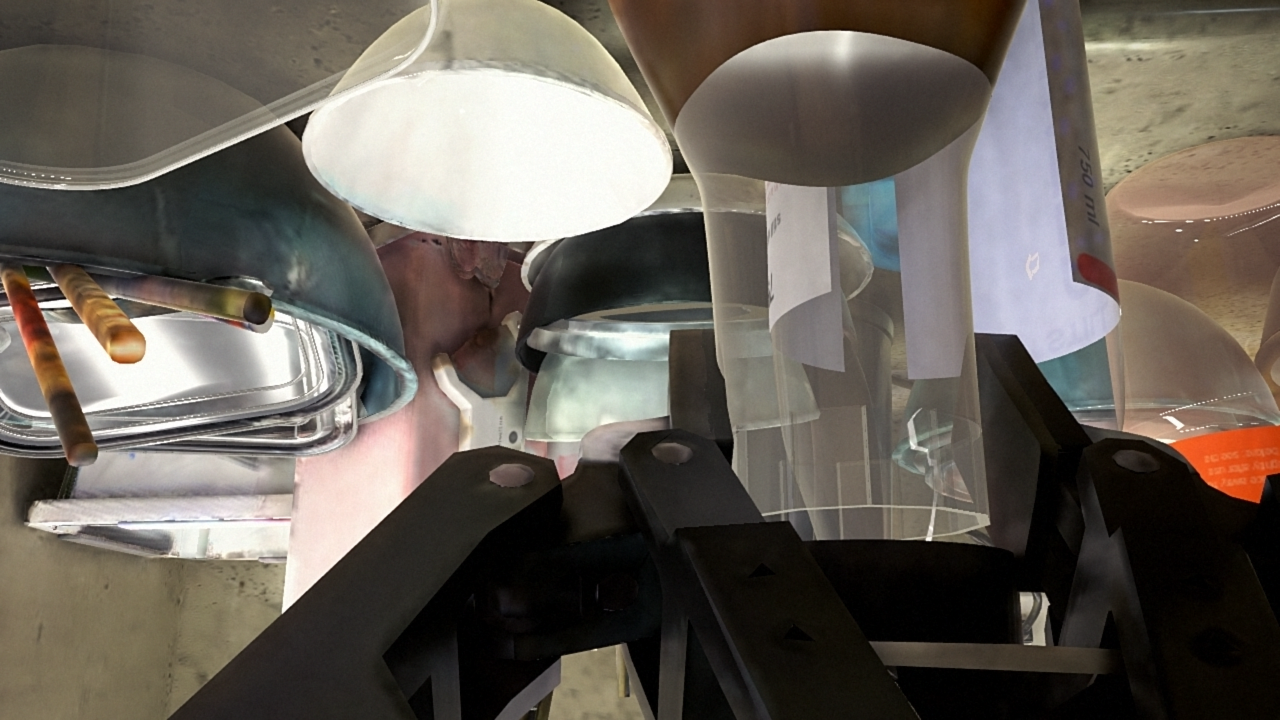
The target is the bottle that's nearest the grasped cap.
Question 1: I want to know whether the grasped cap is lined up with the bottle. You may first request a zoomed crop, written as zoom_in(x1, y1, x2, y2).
zoom_in(590, 280, 1030, 720)
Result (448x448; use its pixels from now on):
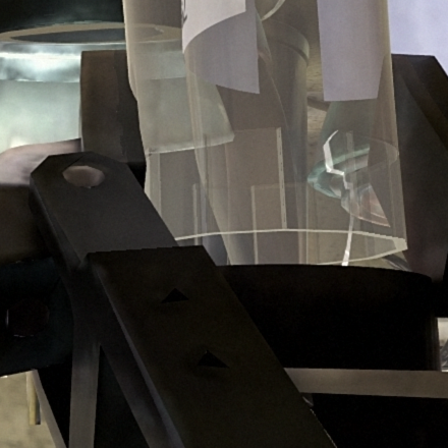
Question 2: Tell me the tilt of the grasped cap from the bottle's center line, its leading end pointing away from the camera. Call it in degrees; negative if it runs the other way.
-1
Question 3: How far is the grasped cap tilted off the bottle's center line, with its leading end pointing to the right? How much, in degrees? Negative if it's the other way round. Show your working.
Leading end at (273, 281)
10 mm back along its center line: (276, 358)
If it were straight, that would be at (278, 358)
The difference has a component of 1.7 px to the left
At about 7.75 px/mm, that's 1.7 / 7.75 = 0.2 mm
Its back end leans asin(0.2 / 10) = 1° that way, so its leading end points to the right
Answer: +1
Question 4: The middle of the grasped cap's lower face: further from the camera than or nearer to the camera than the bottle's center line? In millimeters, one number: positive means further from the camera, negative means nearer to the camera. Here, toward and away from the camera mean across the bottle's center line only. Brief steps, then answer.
Leading end at (273, 281), bottle at (268, 250)
Gap along the axis ≈ 3.6 mm
Pushed straight on, it lands at (272, 255)
Its miss has a component of 4.7 px further from the camera
Scale that way ≈ 1.03 px/mm
Offset = 4.7 / 1.03 = 4.6 mm
Answer: +4.6
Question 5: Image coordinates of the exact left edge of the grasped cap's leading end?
(121, 281)
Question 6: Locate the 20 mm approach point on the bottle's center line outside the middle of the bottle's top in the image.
(277, 409)
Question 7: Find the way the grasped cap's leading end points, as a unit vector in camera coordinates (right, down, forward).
[0.02, -0.96, 0.27]
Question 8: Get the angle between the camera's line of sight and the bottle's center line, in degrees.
82°
